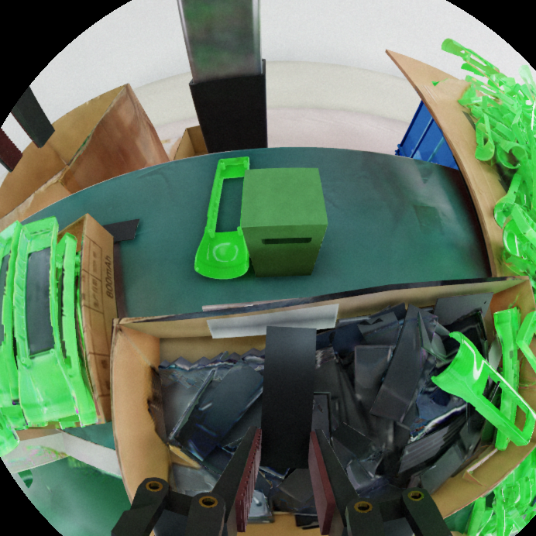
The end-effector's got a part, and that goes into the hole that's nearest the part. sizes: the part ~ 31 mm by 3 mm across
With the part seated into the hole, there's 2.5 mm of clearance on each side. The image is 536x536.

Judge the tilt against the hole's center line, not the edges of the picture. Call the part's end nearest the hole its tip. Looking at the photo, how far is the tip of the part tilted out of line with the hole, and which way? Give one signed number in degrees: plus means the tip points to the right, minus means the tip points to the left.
6°

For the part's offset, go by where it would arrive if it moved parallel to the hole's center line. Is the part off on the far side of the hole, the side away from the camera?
No

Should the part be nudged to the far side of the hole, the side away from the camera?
Yes
